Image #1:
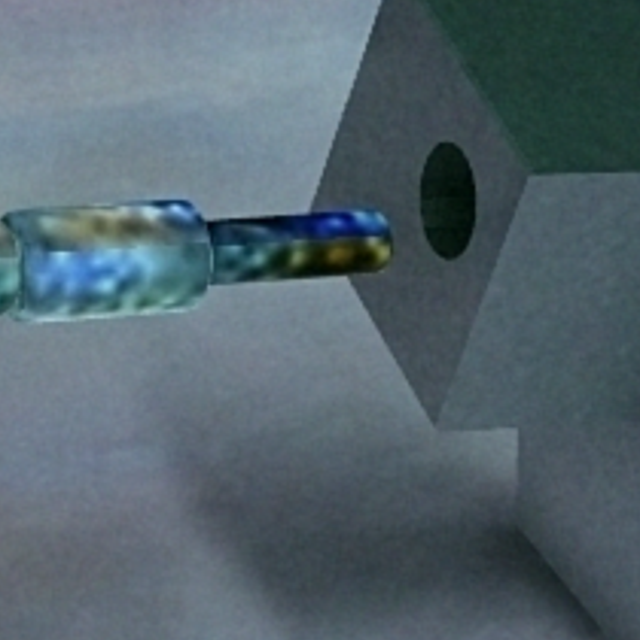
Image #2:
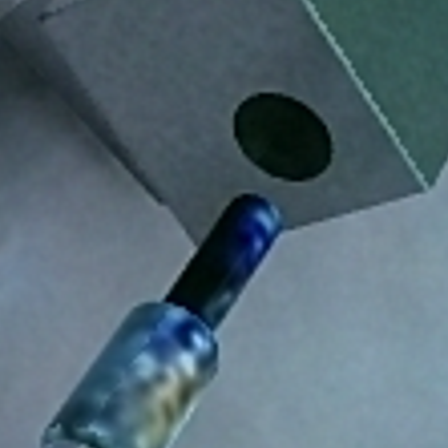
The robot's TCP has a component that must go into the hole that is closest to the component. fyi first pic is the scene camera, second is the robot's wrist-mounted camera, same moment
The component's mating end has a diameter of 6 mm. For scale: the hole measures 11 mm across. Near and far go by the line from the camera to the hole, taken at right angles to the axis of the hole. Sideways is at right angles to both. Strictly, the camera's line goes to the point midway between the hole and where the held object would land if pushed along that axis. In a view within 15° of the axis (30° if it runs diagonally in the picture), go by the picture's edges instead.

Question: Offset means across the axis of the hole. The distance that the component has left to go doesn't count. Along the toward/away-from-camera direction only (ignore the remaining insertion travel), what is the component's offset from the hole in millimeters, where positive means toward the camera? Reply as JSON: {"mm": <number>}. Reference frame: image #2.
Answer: {"mm": -3.2}
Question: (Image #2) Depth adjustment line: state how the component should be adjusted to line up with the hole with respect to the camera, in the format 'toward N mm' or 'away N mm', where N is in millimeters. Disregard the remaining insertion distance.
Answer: toward 3.2 mm
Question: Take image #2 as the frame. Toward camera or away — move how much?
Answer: 3.2 mm toward the camera.
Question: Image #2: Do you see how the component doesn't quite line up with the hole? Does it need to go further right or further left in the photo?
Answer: It needs to go further left.
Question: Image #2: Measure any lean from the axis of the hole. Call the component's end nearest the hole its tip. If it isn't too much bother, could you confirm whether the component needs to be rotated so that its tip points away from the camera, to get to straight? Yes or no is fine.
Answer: Yes
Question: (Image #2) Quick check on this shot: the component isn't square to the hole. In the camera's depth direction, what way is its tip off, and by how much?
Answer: Toward the camera, 2°
